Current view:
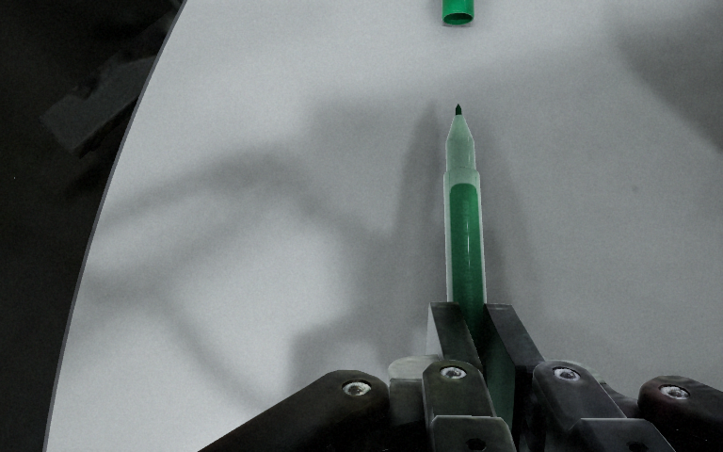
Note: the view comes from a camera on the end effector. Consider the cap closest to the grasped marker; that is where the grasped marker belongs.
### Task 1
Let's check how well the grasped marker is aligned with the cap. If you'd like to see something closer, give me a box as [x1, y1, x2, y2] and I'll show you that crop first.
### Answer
[320, 0, 600, 280]
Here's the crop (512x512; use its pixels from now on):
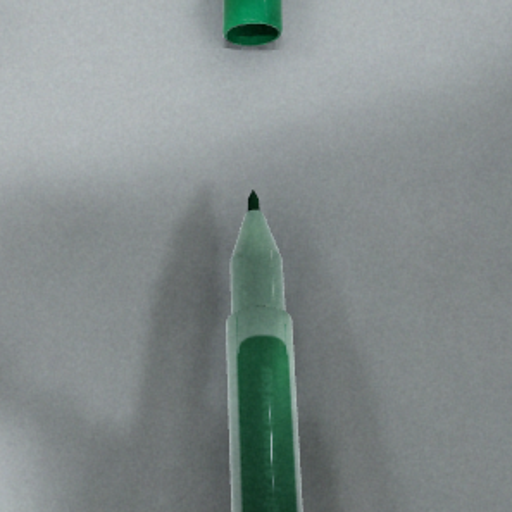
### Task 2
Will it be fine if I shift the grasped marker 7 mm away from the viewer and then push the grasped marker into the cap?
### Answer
No. Swing the grasped marker's back end 2° to the left and 18° away from the viewer, pivoting on its leading end. Then make that move, and guide it straight in.
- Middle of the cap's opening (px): [252, 34]
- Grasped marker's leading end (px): [252, 188]
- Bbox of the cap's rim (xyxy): [226, 23, 278, 45]
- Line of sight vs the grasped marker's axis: 56°
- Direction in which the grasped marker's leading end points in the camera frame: [0.02, -0.91, 0.41]
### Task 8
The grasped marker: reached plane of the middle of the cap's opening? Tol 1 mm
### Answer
No
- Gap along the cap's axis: 30 mm
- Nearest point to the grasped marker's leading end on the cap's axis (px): [252, 200]
